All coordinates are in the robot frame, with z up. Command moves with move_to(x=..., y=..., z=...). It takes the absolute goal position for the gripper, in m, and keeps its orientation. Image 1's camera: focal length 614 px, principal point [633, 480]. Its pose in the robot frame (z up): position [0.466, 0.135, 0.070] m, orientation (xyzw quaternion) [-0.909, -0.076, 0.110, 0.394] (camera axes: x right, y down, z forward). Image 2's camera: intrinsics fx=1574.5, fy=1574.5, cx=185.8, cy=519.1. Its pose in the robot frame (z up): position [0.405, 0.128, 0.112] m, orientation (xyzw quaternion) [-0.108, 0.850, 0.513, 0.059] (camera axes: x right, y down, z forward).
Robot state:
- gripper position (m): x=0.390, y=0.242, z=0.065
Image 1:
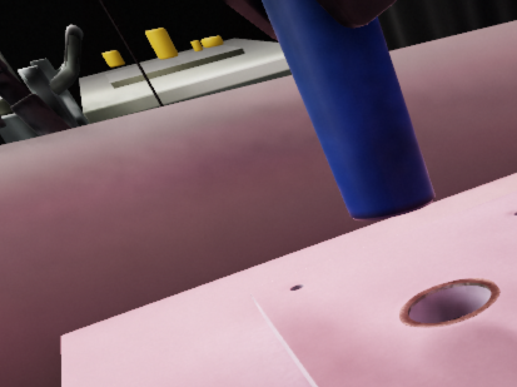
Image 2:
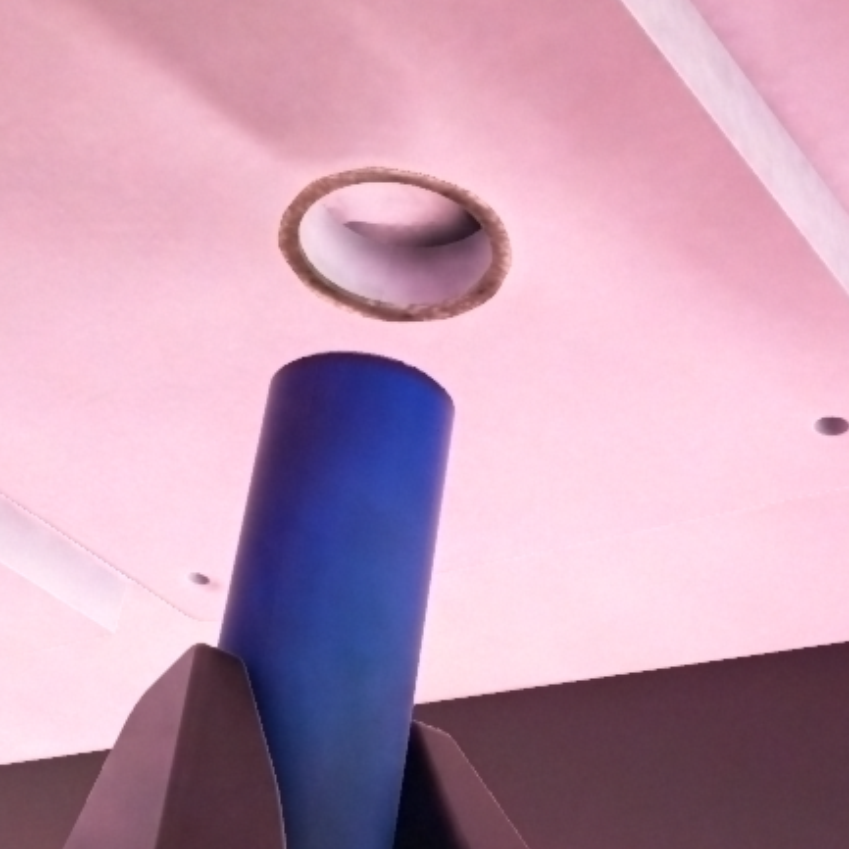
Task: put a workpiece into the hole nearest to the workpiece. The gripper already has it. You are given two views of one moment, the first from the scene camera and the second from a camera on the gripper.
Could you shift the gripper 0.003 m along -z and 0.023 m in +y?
move_to(x=0.390, y=0.265, z=0.062)
